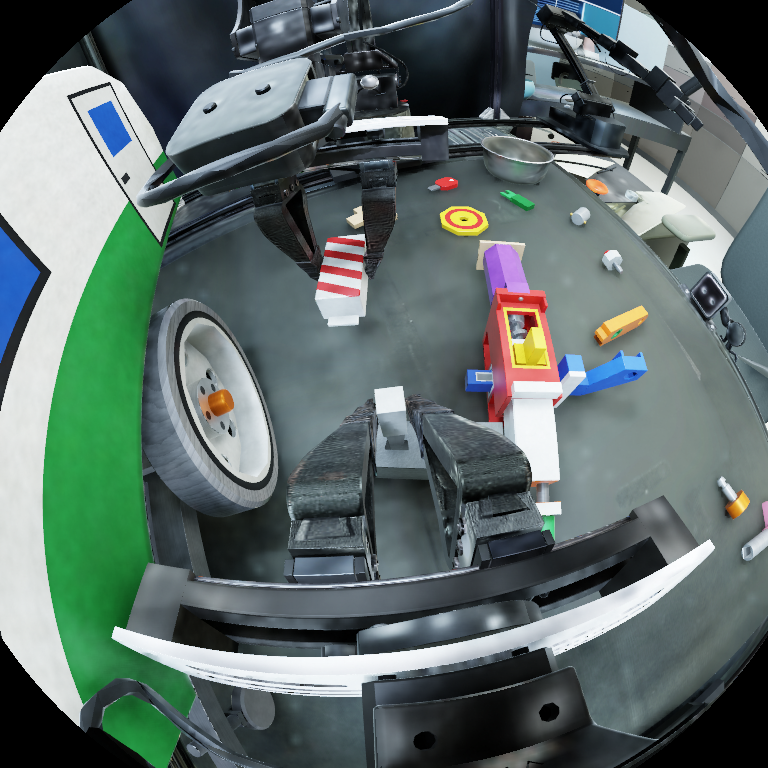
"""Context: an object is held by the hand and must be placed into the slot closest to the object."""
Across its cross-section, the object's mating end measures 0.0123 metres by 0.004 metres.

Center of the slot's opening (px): (396, 444)
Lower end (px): (396, 442)
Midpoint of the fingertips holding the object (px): (389, 405)
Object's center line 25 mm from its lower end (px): (394, 429)
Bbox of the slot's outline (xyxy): [384, 439, 408, 450]
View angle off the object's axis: 17 degrees
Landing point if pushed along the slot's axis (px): (396, 442)
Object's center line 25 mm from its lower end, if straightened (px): (393, 429)

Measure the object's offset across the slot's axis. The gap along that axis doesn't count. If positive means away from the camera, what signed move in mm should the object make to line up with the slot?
-2 mm

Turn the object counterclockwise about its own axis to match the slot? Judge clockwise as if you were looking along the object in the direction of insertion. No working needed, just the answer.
No

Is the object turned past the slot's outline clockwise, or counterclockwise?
counterclockwise

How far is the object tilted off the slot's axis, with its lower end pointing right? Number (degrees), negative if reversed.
-1

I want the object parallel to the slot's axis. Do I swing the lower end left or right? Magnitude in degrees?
1 degree right
